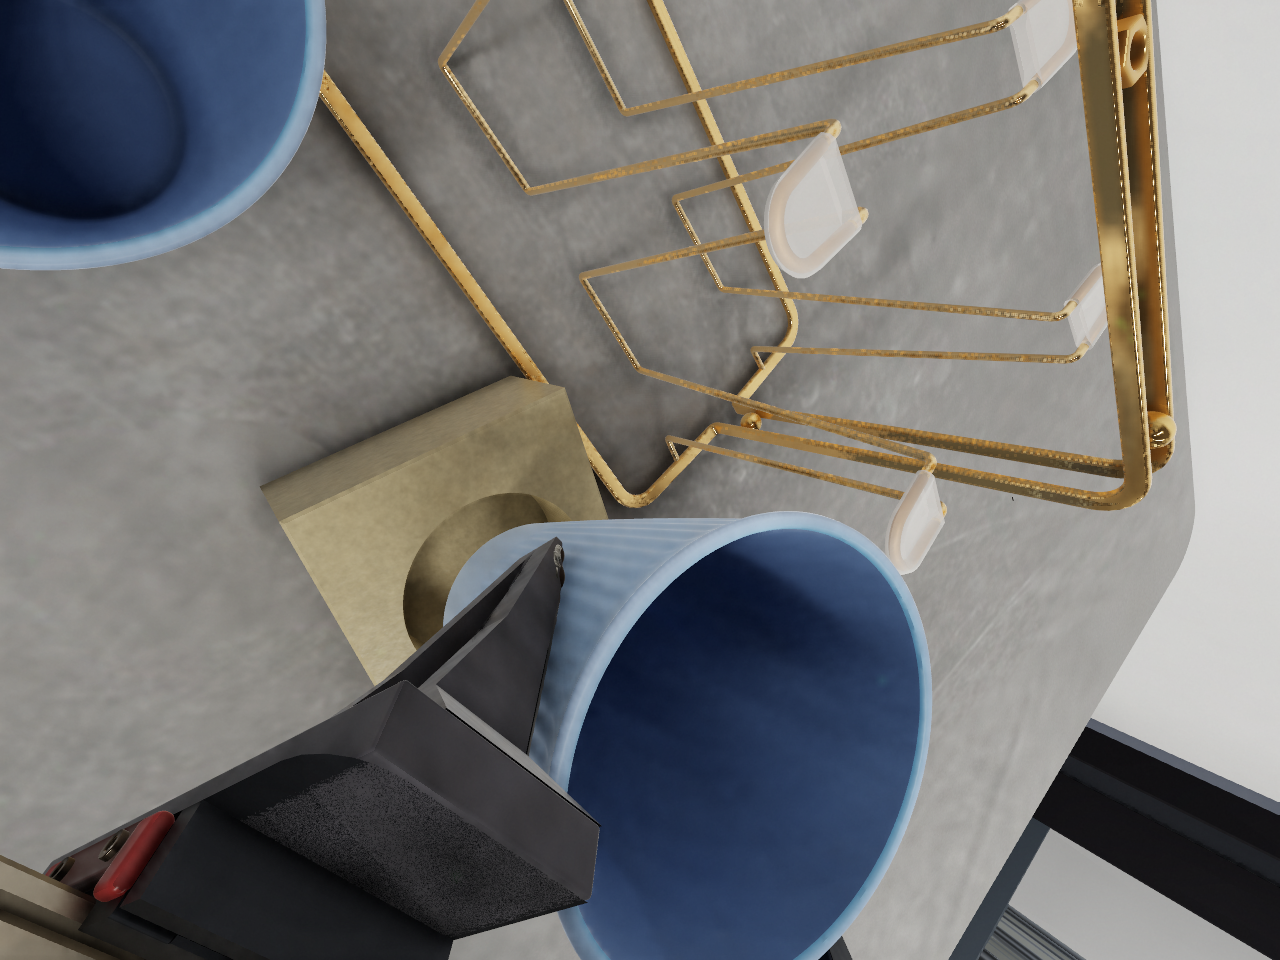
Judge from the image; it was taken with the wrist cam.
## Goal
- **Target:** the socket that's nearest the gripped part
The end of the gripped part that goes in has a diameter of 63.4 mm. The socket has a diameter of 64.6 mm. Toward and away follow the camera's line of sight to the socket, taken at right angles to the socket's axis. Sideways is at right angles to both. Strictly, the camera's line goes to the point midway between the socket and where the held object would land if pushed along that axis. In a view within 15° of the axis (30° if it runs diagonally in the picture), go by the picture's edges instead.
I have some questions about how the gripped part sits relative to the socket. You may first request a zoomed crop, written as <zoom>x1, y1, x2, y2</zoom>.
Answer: <zoom>270, 330, 890, 950</zoom>
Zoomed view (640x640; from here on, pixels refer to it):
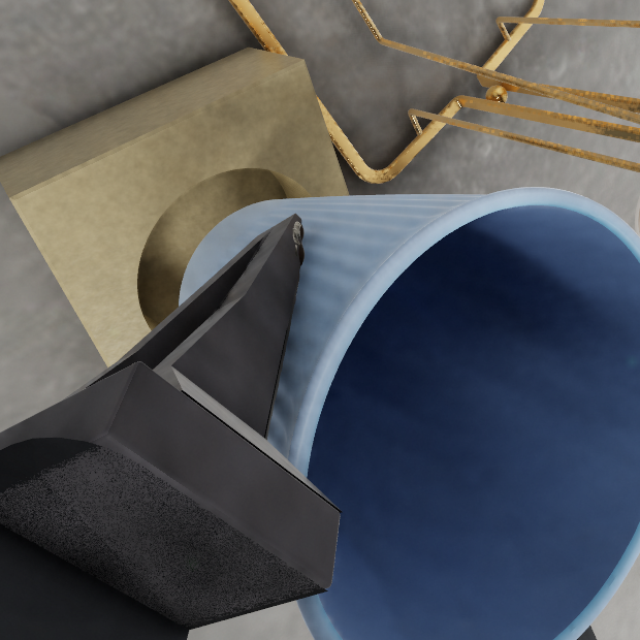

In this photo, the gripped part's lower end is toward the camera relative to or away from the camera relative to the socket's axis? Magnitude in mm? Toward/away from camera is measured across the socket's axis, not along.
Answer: away, 1.5 mm

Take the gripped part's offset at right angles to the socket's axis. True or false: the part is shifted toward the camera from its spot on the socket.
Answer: False

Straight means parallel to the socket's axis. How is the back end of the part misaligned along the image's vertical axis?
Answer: Tilted up

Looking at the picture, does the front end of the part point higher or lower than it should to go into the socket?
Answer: lower

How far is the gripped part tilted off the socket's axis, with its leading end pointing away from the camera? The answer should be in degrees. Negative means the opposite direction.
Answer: +9

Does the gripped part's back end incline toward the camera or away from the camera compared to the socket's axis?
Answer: toward

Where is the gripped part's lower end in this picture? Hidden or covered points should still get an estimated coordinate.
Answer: [273, 293]

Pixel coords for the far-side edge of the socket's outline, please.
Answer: [301, 317]

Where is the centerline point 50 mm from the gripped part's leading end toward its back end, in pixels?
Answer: [355, 342]

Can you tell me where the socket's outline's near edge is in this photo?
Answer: [168, 206]

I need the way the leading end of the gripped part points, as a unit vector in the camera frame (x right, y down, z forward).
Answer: [-0.52, -0.06, 0.85]

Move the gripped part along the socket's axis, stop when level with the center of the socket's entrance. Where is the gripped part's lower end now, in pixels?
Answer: [243, 269]
